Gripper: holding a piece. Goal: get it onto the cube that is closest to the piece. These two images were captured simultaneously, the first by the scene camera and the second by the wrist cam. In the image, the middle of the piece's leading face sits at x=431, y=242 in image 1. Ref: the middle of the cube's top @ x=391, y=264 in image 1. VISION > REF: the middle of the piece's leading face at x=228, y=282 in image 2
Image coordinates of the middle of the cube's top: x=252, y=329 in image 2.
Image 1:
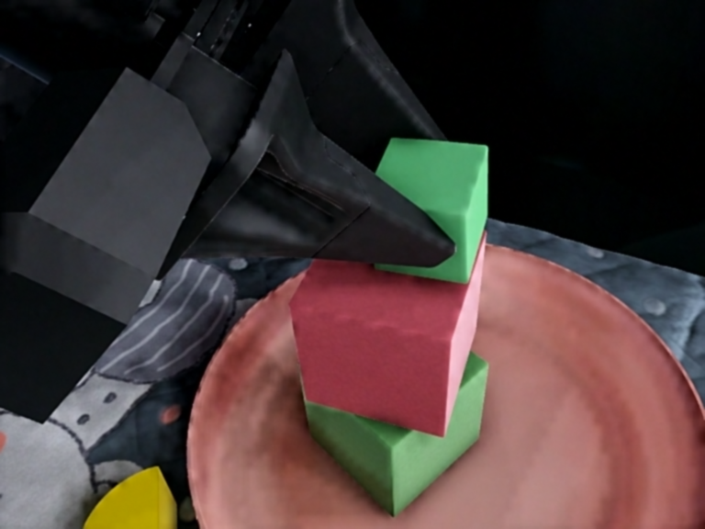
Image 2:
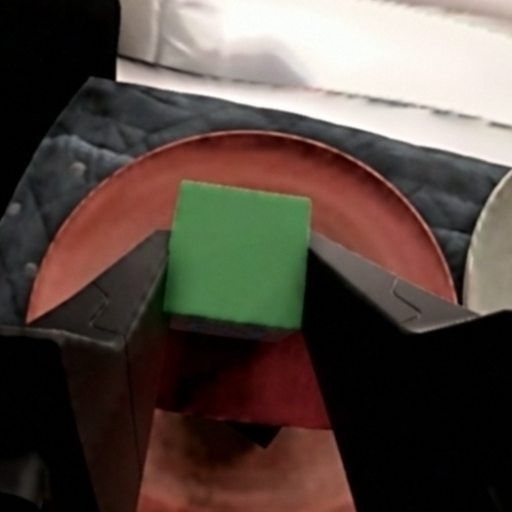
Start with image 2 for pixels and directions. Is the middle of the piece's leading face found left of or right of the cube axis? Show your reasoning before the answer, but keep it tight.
Leading end at x=228, y=282, cube at x=252, y=329
Gap along the axis ≈ 5.1 mm
Pushed straight on, it lands at x=228, y=288
Its miss has a component of 22.2 px left
Scale that way ≈ 3.75 px/mm
Offset = 22.2 / 3.75 = 5.9 mm
Final answer: Left

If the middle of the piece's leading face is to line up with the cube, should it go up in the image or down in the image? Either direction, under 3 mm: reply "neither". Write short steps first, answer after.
Leading end at x=228, y=282, cube at x=252, y=329
Gap along the axis ≈ 5.1 mm
Pushed straight on, it lands at x=228, y=288
Its miss has a component of 42.4 px up in the image
Scale that way ≈ 3.59 px/mm
Offset = 42.4 / 3.59 = 11.8 mm
Final answer: Down

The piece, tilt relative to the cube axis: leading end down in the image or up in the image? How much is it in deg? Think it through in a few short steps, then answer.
Leading end at x=228, y=282
20 mm back along its center line: x=235, y=263
If it were straight, that would be at x=224, y=257
The difference has a component of 5.8 px down in the image
At about 4.23 px/mm, that's 5.8 / 4.23 = 1.4 mm
Its back end leans asin(1.4 / 20) = 4° that way, so its leading end points up in the image
Final answer: Up, 4°

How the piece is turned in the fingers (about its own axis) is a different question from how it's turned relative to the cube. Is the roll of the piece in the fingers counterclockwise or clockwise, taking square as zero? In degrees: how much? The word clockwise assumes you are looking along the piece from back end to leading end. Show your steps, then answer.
Across its leading end, its midline runs from x=173, y=274 to x=282, y=290
Square in the fingers, that would run from x=173, y=283 to x=282, y=281
So it's rolled about 9° clockwise
Final answer: Clockwise, 9°

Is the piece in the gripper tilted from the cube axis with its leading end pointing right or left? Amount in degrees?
Left, 7°

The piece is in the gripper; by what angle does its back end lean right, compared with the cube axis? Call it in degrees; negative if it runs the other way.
+7
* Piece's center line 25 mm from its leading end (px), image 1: x=427, y=182
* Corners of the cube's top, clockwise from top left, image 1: x=344, y=203, x=487, y=228, x=451, y=340, x=286, y=303
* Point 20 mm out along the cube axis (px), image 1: x=390, y=214
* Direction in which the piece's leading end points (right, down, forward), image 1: [0.15, 0.65, 0.74]
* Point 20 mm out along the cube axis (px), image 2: x=253, y=312
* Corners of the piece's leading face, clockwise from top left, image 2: x=182, y=224, x=286, y=238, x=276, y=343, x=164, y=328
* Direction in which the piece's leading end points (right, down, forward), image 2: [-0.01, 0.46, 0.89]
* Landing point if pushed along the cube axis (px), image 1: x=431, y=254
